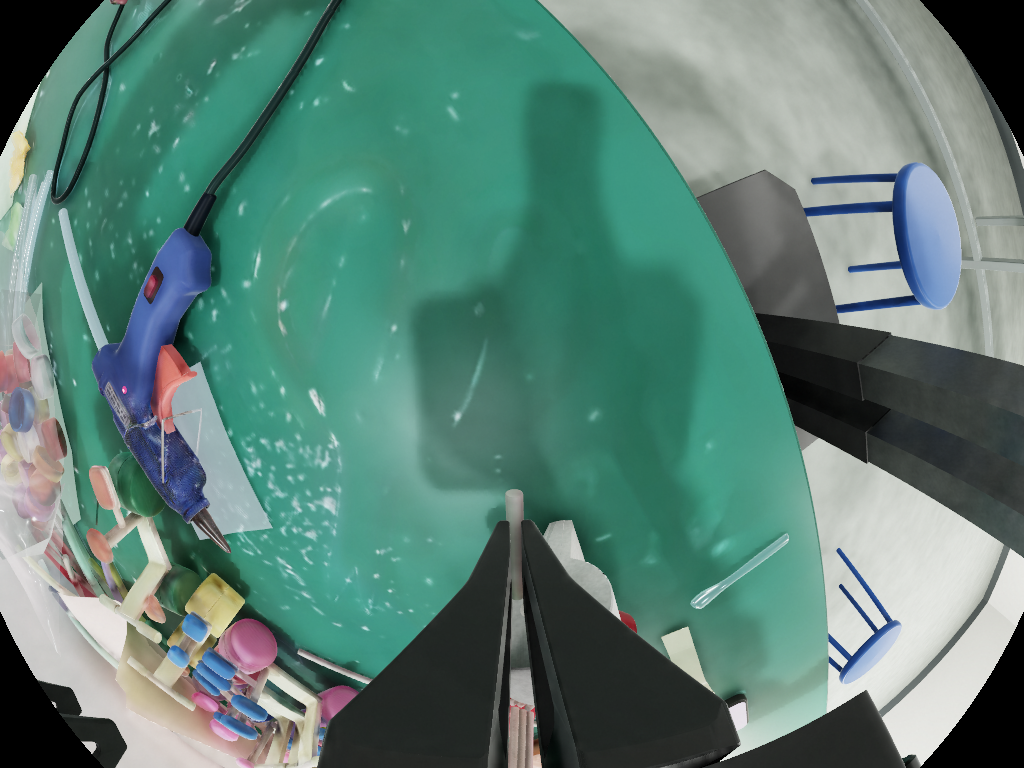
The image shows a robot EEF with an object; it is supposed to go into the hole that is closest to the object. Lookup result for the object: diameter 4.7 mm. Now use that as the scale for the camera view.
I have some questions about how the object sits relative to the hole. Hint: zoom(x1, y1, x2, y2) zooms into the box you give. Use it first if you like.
zoom(410, 510, 560, 660)
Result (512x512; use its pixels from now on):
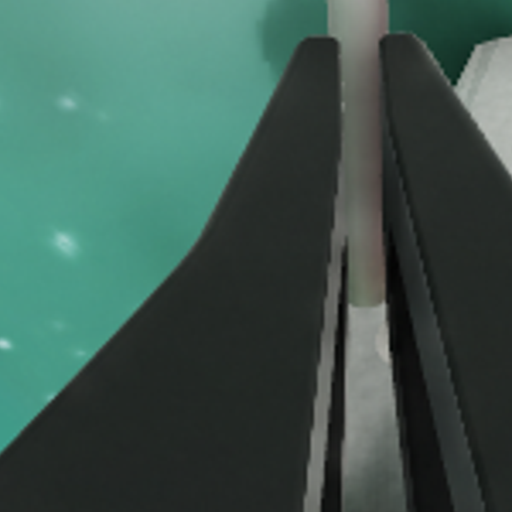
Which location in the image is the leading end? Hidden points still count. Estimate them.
(365, 293)
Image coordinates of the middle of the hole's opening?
(430, 329)
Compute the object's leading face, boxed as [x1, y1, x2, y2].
[339, 276, 392, 310]
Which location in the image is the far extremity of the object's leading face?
(359, 276)
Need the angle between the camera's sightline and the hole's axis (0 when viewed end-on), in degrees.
46 deg
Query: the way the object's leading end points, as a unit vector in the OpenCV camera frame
[0.03, 0.98, 0.22]
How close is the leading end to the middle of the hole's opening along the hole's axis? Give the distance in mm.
8.7 mm
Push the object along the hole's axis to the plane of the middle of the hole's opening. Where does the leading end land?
(394, 351)
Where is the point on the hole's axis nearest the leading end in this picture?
(403, 270)
